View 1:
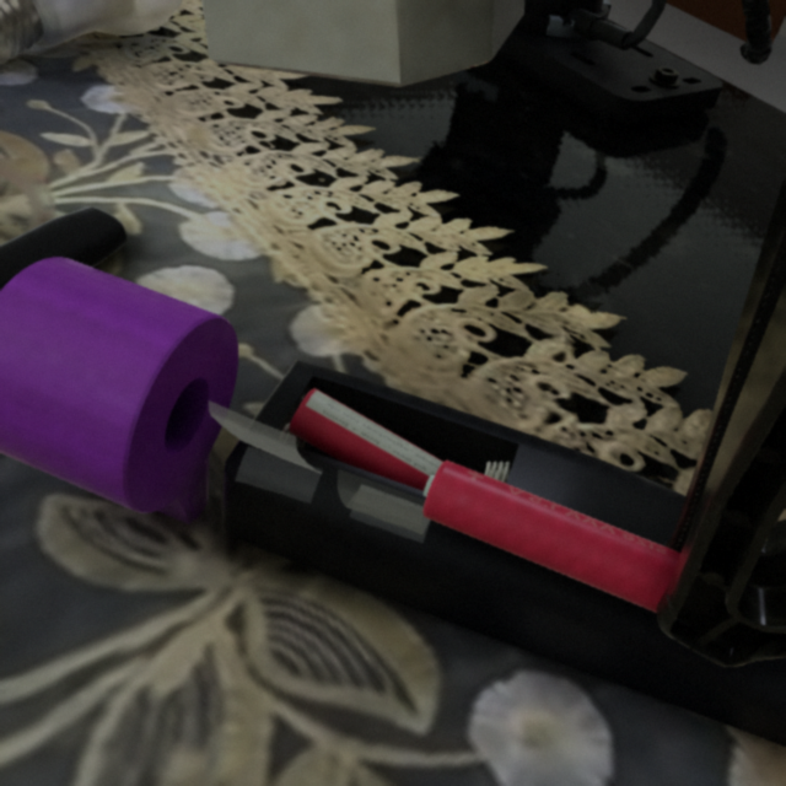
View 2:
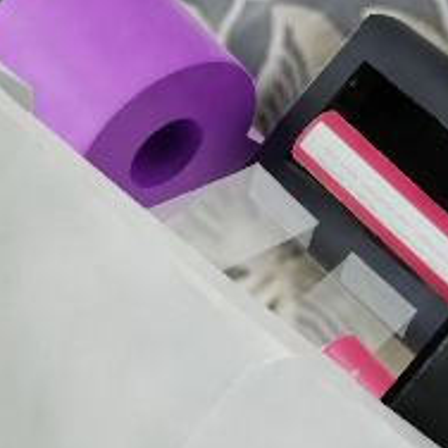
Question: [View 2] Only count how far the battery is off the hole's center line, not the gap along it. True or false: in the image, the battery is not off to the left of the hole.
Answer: False

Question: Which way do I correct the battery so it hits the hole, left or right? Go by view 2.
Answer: right

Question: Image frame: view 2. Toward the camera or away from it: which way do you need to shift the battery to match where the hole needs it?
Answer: Away

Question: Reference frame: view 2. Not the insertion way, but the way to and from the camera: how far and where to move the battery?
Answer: 7.3 mm farther from the camera
